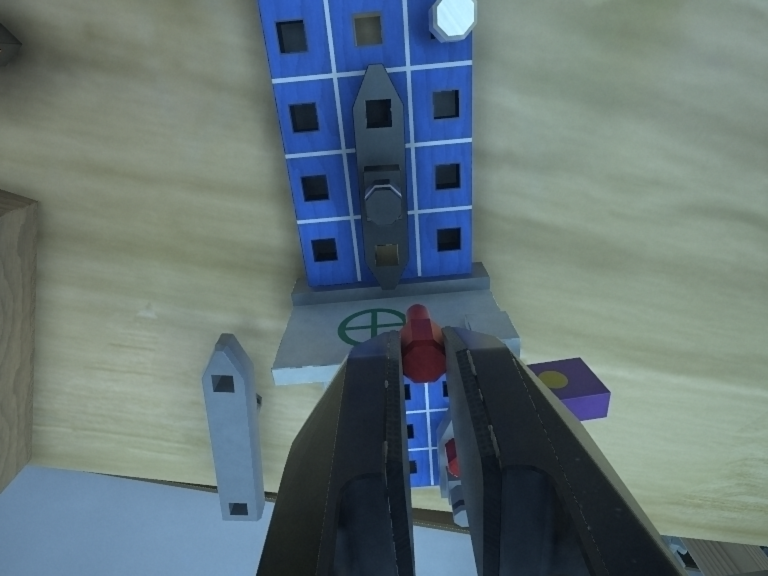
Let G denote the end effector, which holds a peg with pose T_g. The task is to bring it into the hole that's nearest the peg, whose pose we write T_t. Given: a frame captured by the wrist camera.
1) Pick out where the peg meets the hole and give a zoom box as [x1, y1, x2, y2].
[290, 190, 500, 400]
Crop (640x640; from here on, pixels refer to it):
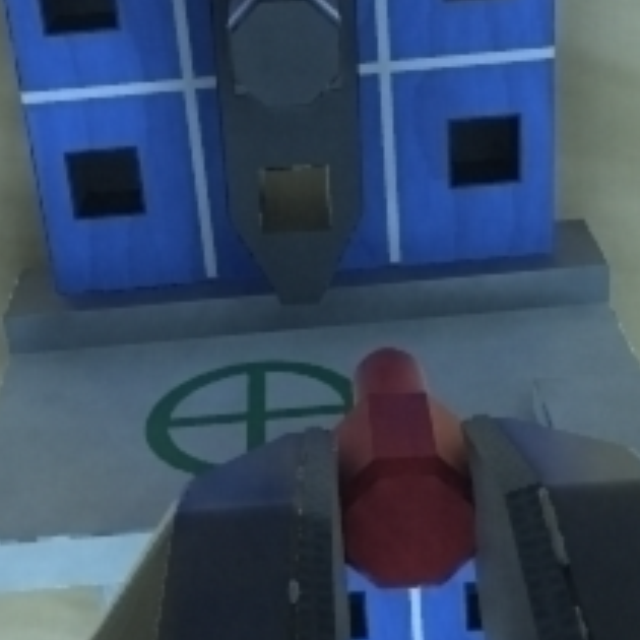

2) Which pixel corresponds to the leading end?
(386, 367)

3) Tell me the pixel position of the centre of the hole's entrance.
(294, 199)

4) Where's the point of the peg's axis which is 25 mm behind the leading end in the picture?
(407, 516)

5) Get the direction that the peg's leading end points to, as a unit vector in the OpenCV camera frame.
[0.01, -0.39, 0.92]

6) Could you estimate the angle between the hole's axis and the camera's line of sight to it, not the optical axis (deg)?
22°

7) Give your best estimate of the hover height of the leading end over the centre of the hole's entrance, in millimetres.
31 mm

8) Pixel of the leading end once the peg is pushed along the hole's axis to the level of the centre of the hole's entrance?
(364, 229)

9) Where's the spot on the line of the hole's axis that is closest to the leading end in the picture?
(301, 332)

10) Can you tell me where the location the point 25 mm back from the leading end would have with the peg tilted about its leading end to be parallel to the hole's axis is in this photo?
(414, 534)

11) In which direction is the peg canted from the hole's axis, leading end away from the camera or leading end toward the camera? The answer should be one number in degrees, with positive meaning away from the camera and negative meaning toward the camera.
+4

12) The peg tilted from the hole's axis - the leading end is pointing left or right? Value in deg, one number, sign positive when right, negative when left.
+1

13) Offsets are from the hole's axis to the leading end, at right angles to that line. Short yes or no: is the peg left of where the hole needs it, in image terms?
No

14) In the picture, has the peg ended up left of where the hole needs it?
No

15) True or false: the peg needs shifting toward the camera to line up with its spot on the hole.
True

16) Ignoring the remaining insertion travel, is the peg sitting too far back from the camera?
Yes.
